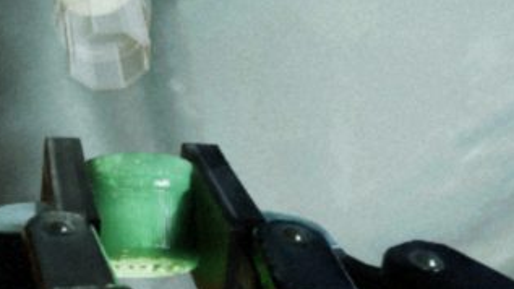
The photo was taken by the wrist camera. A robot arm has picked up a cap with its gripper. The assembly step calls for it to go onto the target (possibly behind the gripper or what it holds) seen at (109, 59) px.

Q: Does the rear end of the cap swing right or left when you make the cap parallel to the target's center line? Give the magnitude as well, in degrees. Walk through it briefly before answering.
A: Leading end at x=132, y=170
10 mm back along its center line: x=135, y=218
If it were straight, that would be at x=139, y=209
The difference has a component of 5.9 px left
At about 5.05 px/mm, that's 5.9 / 5.05 = 1.2 mm
Its rear end leans asin(1.2 / 10) = 7° that way, so its leading end points right
=> Right, 7°
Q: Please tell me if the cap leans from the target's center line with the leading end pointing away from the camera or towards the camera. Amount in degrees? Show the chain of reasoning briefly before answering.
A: If it were straight, the cap would be seen about 50° from end-on
It's seen about 74° from end-on
Its rear end leans 74 - 50 = 24° away from the camera, so its leading end points towards the camera
=> Towards, 24°
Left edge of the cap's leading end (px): x=71, y=173
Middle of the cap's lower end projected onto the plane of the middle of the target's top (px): x=111, y=60
